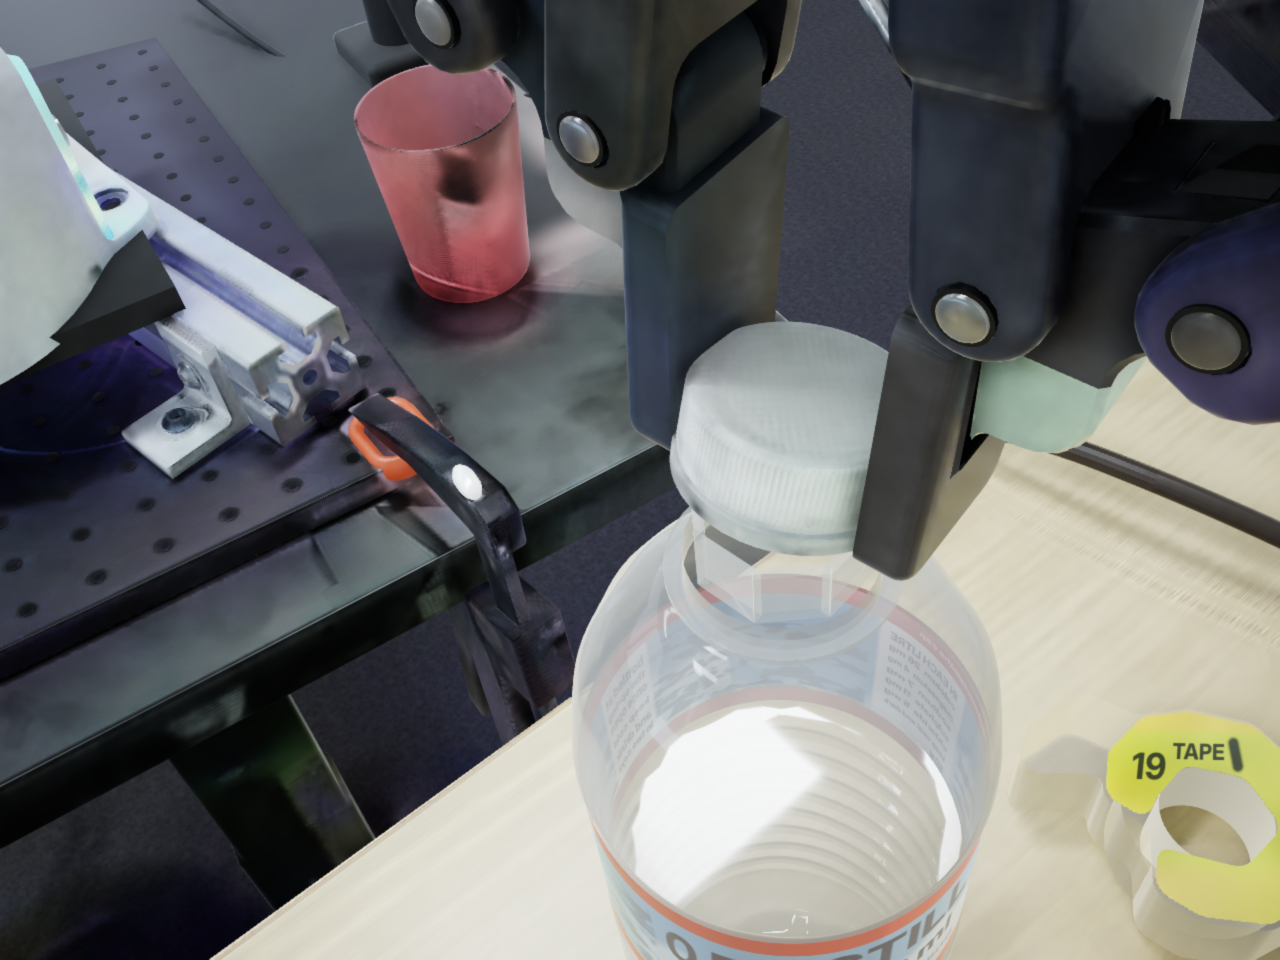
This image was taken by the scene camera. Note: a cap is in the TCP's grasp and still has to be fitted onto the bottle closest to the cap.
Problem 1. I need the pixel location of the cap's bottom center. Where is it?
[790, 470]
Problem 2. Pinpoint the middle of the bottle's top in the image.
[782, 504]
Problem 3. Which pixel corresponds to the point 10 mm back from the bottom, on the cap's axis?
[804, 404]
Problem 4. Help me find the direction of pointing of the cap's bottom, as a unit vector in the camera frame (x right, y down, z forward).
[-0.08, 0.74, 0.67]
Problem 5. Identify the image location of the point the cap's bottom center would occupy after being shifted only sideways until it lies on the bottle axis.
[782, 478]
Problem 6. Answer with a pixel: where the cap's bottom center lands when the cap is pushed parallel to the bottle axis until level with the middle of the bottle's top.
[790, 496]
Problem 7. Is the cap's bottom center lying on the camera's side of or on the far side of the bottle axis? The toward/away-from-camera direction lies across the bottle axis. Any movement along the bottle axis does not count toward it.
Far side
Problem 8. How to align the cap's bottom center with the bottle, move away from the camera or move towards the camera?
Towards
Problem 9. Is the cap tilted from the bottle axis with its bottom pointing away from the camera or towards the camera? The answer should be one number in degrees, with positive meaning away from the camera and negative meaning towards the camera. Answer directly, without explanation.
-6.6
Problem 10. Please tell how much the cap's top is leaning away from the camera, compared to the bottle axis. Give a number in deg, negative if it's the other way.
+6.6
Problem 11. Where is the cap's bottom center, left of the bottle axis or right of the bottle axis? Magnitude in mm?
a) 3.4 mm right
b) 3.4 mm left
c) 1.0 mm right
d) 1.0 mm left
c
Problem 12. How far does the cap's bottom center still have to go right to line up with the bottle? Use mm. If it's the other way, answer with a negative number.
-1.0
